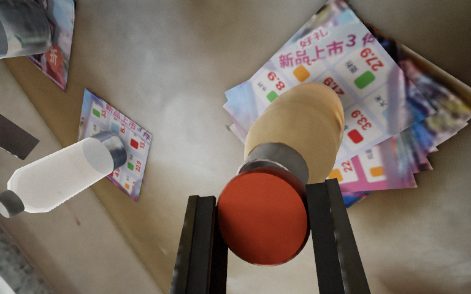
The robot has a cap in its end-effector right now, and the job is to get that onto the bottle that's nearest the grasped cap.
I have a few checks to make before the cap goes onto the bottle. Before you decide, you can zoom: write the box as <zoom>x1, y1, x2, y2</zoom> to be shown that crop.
<zoom>190, 80, 370, 260</zoom>
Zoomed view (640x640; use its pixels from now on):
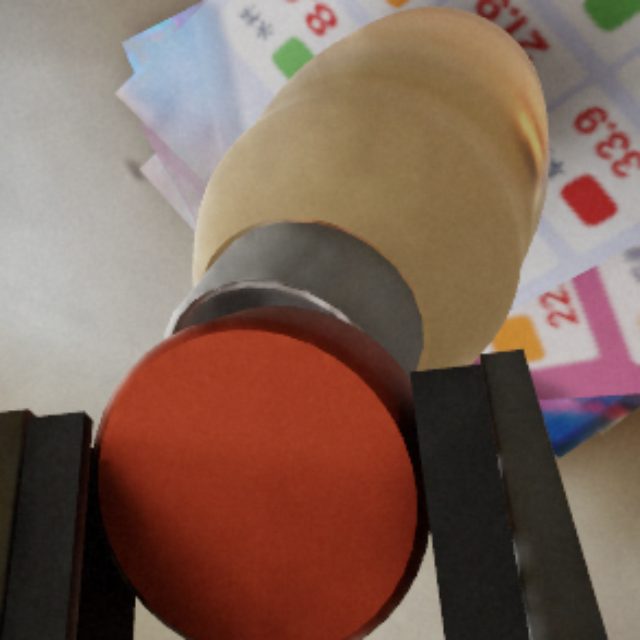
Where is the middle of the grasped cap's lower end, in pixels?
[281, 454]
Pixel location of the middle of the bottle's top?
[274, 384]
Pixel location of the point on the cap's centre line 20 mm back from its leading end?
[248, 492]
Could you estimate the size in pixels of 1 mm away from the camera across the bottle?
5.4
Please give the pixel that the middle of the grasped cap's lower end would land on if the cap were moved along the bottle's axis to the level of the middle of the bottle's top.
[305, 406]
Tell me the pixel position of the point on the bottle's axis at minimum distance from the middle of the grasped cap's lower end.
[248, 431]
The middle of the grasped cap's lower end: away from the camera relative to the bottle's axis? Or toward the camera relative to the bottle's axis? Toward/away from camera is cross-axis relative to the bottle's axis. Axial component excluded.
Away
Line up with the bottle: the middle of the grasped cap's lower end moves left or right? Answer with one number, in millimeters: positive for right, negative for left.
-5.3
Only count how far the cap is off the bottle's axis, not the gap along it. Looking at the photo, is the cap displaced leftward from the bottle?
No
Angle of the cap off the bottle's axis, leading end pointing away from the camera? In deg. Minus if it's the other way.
26
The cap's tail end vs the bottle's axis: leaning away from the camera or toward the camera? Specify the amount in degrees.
Toward, 26°
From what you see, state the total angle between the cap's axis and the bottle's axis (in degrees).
27°
